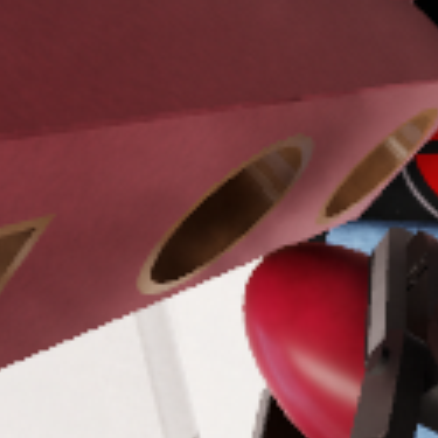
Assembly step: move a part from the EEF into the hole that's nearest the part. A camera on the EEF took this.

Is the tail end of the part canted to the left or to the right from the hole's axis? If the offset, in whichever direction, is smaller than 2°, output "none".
Right

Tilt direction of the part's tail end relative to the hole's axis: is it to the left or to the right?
Right

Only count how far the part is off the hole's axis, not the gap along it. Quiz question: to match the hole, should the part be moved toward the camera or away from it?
Toward it

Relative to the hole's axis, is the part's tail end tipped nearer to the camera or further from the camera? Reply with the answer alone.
Further

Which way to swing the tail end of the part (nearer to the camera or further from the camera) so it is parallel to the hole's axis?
Nearer

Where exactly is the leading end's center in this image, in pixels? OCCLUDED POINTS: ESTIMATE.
(257, 263)

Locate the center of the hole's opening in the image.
(229, 216)

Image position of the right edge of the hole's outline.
(302, 151)

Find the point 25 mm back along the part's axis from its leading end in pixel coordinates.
(348, 344)

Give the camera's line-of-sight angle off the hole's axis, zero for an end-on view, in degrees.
74.8°

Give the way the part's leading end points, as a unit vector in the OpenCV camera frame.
[-0.75, -0.66, 0.08]

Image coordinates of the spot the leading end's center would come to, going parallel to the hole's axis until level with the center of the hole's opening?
(232, 234)

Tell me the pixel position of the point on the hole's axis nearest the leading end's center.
(256, 246)
